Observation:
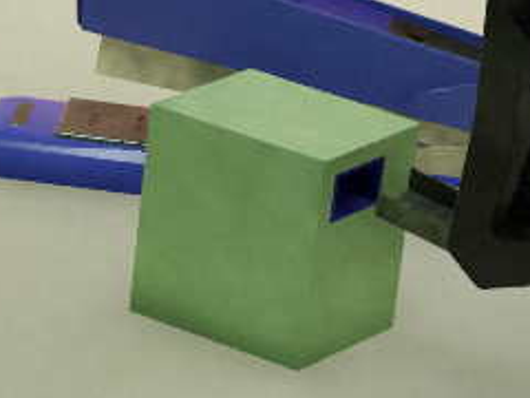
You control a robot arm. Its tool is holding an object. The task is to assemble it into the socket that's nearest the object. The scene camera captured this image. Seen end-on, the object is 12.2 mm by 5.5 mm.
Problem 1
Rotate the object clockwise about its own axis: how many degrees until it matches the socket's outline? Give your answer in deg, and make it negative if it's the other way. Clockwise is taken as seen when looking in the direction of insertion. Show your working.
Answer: Across its leading end, its midline runs from (391, 202) to (395, 179)
Matched to the socket, that would run from (390, 203) to (397, 178)
So it's rolled about 13° counterclockwise
Final answer: 13
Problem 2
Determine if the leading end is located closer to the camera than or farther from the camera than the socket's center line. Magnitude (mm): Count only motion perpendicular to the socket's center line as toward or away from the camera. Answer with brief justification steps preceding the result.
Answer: Leading end at (393, 191), socket at (357, 189)
Gap along the axis ≈ 6.7 mm
Pushed straight in, it lands at (365, 181)
Its miss has a component of 5.1 px farther from the camera
Scale that way ≈ 2.45 px/mm
Offset = 5.1 / 2.45 = 2.1 mm
Final answer: Farther, 2.1 mm
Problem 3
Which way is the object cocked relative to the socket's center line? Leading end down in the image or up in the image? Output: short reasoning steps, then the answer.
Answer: Leading end at (393, 191)
10 mm back along its center line: (436, 212)
If it were straight, that would be at (436, 205)
The difference has a component of 6.5 px down in the image
At about 5.14 px/mm, that's 6.5 / 5.14 = 1.3 mm
Its tail end leans asin(1.3 / 10) = 7° that way, so its leading end points up in the image
Final answer: Up
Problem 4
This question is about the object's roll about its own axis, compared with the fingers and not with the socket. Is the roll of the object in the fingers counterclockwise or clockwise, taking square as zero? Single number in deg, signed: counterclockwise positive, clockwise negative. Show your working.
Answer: Across its leading end, its midline runs from (391, 202) to (395, 179)
Square in the fingers, that would run from (392, 202) to (395, 180)
So it's rolled about 1° clockwise
Final answer: -1
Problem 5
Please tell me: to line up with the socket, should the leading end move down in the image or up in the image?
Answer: Down
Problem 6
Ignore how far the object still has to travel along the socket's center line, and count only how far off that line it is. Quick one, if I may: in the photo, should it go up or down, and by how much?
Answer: Down, 1.9 mm
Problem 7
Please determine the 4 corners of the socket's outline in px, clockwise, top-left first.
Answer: (338, 177), (381, 159), (376, 201), (333, 218)
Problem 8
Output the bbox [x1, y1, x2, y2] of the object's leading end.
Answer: [374, 166, 412, 216]
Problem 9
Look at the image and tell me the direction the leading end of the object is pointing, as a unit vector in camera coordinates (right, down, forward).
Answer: [-0.82, -0.41, 0.40]
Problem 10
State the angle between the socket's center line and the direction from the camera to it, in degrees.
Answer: 61°
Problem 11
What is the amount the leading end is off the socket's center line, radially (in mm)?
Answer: 2.8 mm
